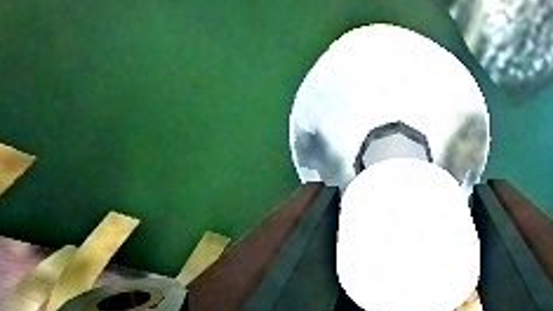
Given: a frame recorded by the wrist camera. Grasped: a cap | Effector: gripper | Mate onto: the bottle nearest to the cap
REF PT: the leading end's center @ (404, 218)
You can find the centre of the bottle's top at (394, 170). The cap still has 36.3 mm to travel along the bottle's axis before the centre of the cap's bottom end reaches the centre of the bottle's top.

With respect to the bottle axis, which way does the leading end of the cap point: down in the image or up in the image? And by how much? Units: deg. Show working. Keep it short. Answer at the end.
Leading end at (404, 218)
10 mm back along its center line: (404, 243)
If it were straight, that would be at (404, 233)
The difference has a component of 10.1 px down in the image
At about 4.71 px/mm, that's 10.1 / 4.71 = 2.1 mm
Its rear end leans asin(2.1 / 10) = 12° that way, so its leading end points up in the image
Answer: 12° up

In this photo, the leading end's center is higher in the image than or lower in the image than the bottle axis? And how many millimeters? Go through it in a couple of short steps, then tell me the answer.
Leading end at (404, 218), bottle at (394, 170)
Gap along the axis ≈ 36.3 mm
Pushed straight on, it lands at (402, 179)
Its miss has a component of 9.4 px down in the image
Scale that way ≈ 3.51 px/mm
Offset = 9.4 / 3.51 = 2.7 mm
Answer: 2.7 mm lower
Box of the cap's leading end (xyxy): [339, 158, 468, 270]
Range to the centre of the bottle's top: 14.9 cm
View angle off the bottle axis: 12°
